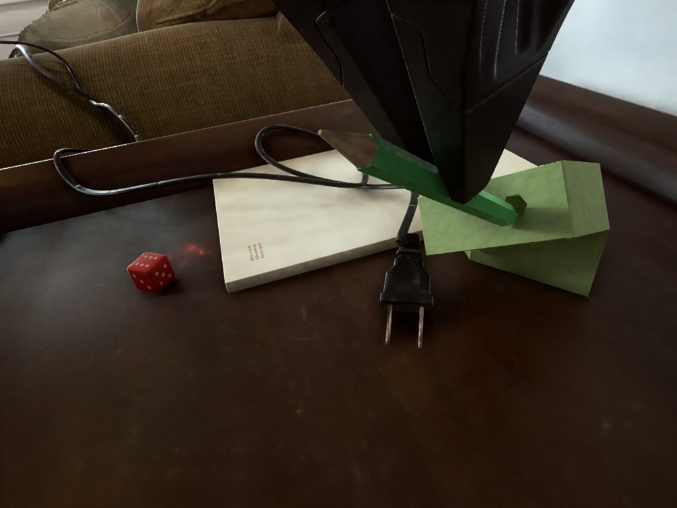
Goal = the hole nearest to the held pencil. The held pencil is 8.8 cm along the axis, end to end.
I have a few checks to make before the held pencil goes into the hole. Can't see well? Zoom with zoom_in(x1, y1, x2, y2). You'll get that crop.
zoom_in(440, 150, 550, 260)
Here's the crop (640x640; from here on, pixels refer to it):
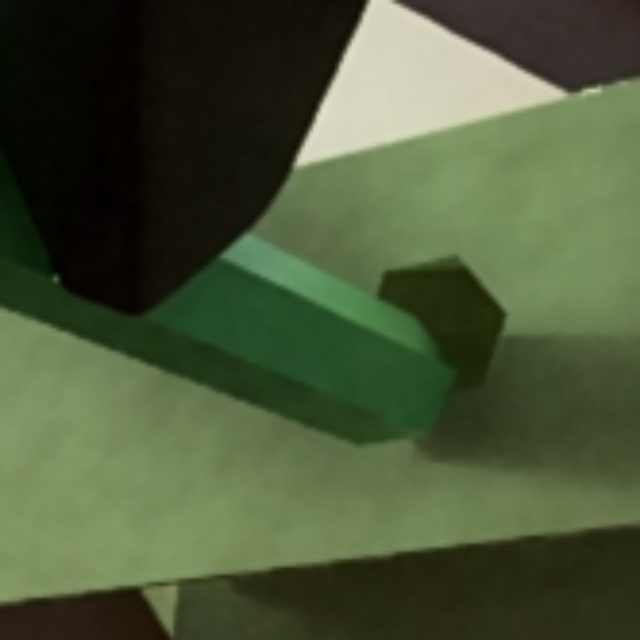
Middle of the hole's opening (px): x=432, y=328
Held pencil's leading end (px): x=389, y=383
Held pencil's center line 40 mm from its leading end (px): x=51, y=232
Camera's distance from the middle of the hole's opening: 15.2 cm
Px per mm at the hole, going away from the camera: 17.1
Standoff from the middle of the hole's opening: 2 mm
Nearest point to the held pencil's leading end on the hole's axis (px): x=413, y=329
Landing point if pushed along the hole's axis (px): x=408, y=381
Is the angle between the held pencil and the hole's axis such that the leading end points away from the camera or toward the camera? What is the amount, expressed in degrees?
Away, 6 degrees
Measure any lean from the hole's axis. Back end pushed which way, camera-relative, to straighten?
Away from the camera.
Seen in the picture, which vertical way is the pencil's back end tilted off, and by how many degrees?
Up, 12°
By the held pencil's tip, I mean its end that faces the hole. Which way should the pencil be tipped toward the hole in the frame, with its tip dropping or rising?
rising
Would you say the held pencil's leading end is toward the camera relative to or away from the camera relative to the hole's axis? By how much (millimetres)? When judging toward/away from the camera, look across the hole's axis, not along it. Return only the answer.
Away, 2 mm
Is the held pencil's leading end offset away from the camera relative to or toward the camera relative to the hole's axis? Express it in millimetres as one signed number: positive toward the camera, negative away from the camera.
-2
